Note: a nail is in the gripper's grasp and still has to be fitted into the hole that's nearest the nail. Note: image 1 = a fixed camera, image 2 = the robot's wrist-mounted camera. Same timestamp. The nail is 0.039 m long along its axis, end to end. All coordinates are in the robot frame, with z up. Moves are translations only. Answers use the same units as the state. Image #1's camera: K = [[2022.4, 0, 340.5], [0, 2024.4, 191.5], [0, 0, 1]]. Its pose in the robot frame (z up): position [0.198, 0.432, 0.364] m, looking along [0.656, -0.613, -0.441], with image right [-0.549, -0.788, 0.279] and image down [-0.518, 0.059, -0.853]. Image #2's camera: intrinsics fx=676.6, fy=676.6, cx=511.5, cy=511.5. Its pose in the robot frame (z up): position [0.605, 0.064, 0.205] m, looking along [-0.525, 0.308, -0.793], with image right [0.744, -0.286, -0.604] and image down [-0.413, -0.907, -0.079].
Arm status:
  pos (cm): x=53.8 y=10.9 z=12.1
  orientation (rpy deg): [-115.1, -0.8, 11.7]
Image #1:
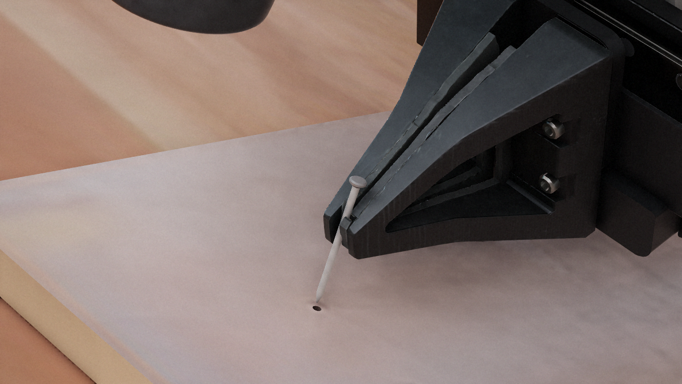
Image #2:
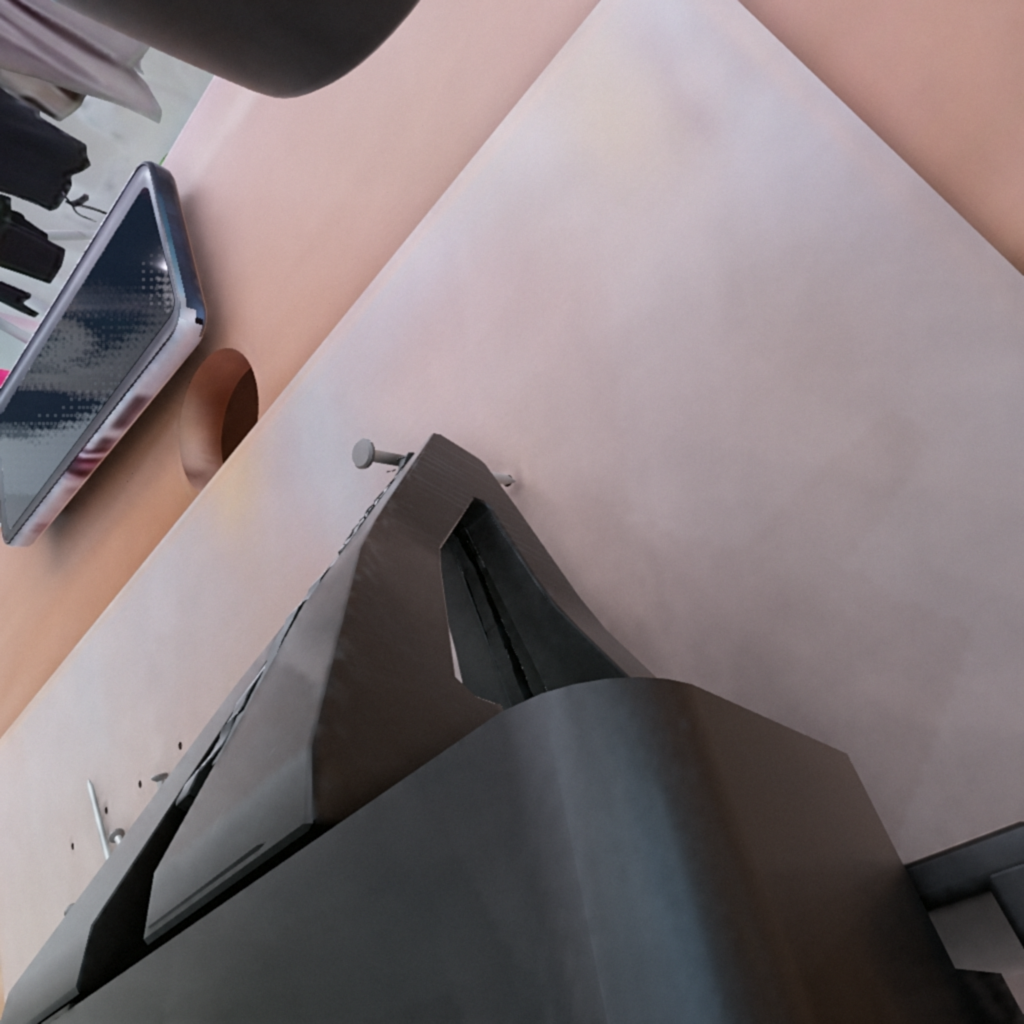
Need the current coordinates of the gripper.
x=53.8 y=10.9 z=12.1
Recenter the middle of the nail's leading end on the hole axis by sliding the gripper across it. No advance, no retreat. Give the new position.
x=53.6 y=11.0 z=12.1
